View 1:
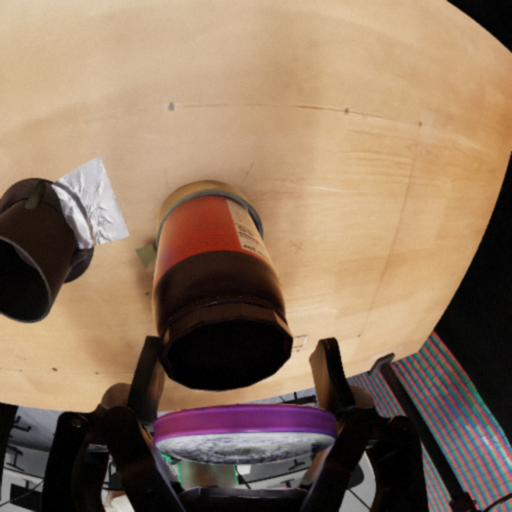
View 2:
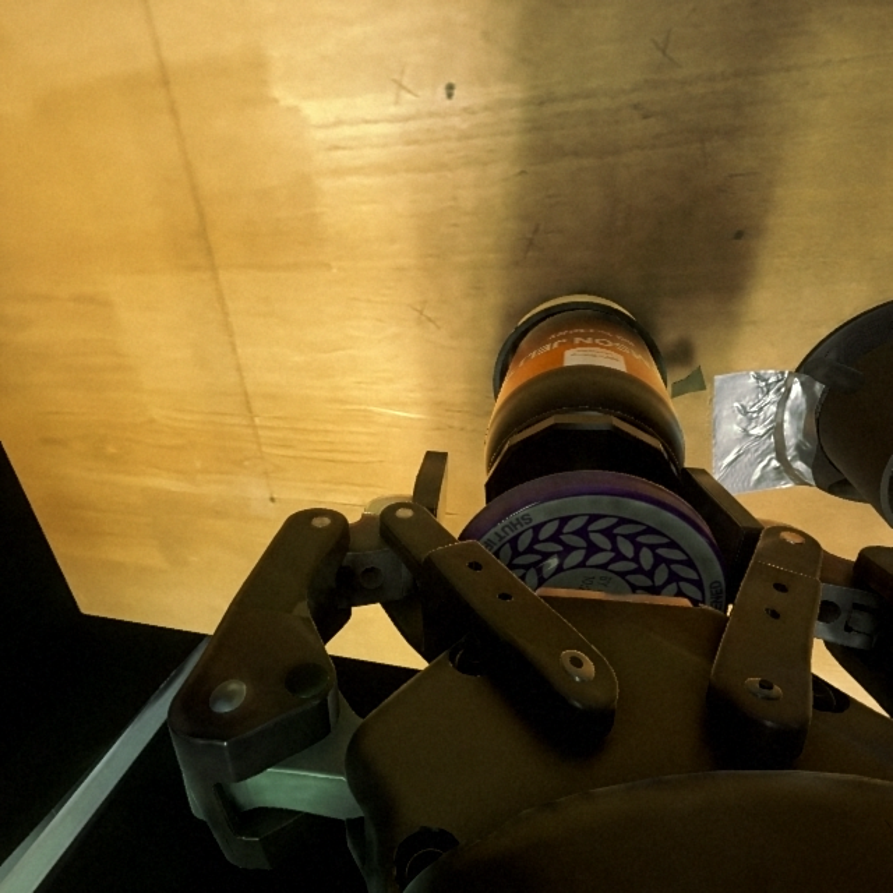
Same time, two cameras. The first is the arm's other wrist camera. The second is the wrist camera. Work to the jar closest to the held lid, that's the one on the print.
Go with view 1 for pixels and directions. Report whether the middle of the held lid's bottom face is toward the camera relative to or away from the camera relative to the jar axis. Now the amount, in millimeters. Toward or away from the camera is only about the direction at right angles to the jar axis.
0 mm
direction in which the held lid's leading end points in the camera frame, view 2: [0.07, -0.41, 0.91]
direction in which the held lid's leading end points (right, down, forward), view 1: [-0.06, -0.60, 0.80]
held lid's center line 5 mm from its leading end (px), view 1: (245, 446)
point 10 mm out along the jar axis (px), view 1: (231, 380)
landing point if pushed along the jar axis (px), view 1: (229, 360)
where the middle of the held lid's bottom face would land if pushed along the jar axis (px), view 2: (578, 512)
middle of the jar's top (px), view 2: (580, 511)
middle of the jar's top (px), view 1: (228, 361)
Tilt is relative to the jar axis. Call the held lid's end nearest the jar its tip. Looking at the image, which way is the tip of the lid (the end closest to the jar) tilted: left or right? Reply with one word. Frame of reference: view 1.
right
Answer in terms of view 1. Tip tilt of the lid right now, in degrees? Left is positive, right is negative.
-9°
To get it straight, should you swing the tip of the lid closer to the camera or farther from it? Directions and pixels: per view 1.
farther
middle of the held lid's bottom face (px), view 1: (245, 434)
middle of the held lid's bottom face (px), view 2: (578, 589)
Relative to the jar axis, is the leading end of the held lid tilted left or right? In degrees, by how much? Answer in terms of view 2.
left, 9°
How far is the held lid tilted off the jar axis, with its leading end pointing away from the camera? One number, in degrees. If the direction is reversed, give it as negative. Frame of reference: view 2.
+1
